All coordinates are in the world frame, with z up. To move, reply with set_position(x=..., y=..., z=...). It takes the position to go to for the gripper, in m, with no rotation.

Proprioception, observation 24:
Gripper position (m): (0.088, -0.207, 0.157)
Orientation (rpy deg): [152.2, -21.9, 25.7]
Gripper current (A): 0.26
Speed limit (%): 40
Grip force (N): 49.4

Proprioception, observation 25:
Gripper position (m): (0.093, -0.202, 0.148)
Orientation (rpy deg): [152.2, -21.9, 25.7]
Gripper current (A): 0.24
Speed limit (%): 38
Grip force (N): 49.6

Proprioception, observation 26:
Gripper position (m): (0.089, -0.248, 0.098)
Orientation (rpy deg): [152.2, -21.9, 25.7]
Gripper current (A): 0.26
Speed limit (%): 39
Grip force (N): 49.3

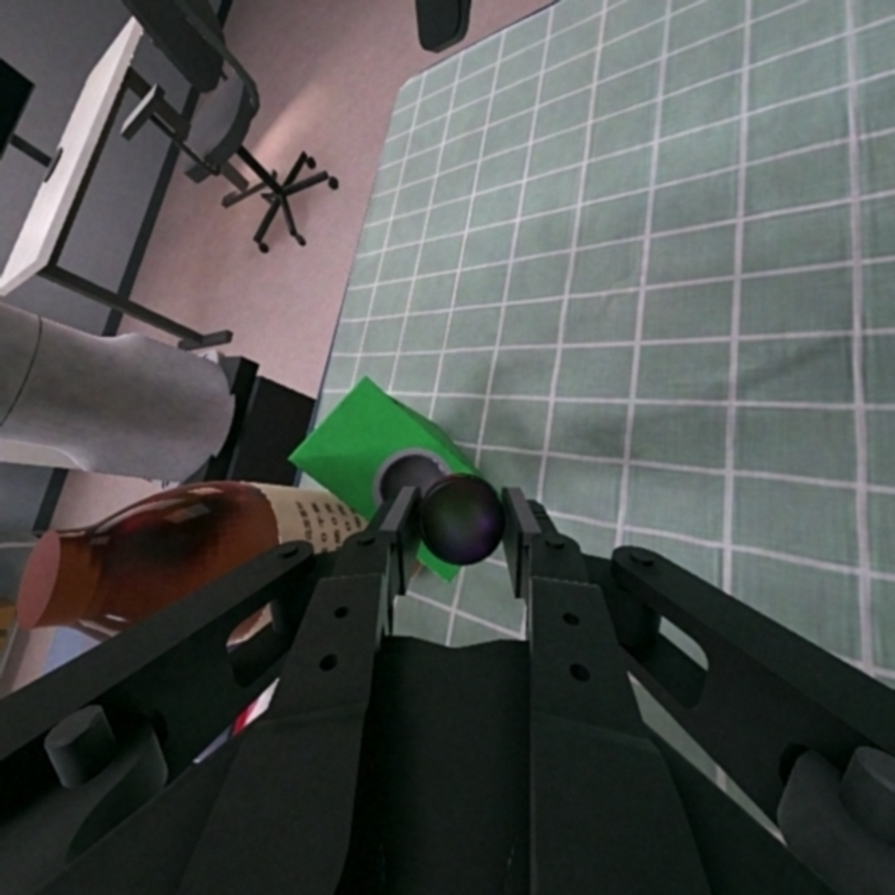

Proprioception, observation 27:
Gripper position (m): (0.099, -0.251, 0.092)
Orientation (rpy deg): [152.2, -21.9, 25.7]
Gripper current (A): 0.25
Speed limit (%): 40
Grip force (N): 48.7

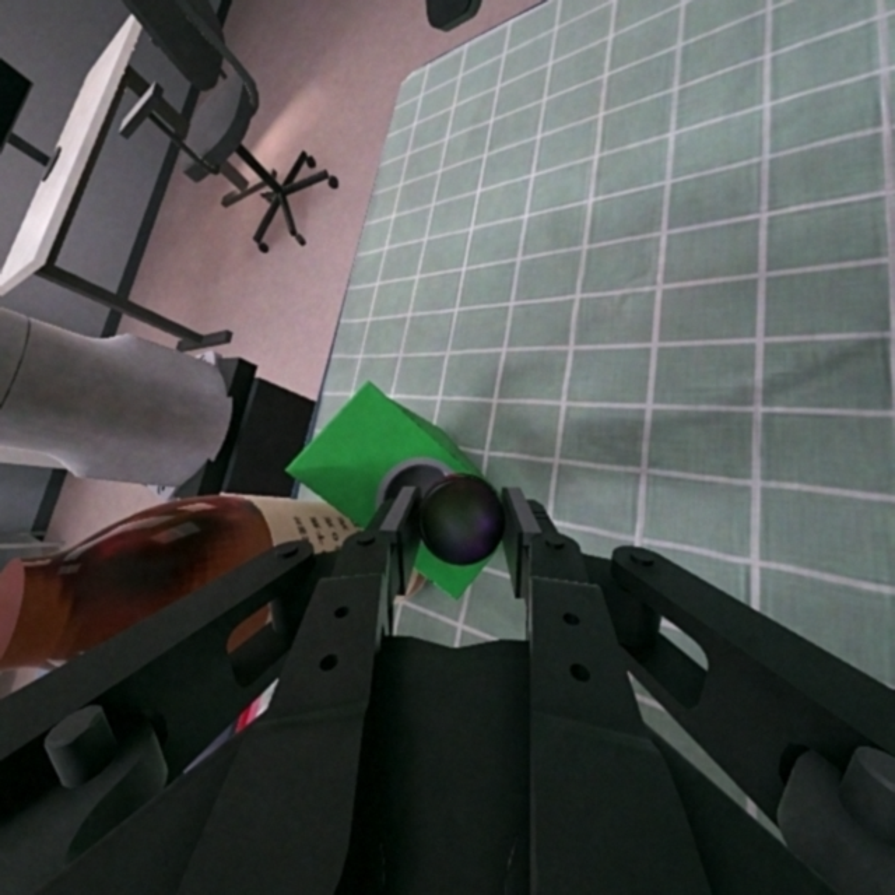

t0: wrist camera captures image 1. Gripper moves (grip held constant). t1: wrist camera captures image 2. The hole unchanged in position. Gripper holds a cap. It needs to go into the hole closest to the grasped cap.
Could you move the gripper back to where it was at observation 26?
set_position(x=0.089, y=-0.248, z=0.098)
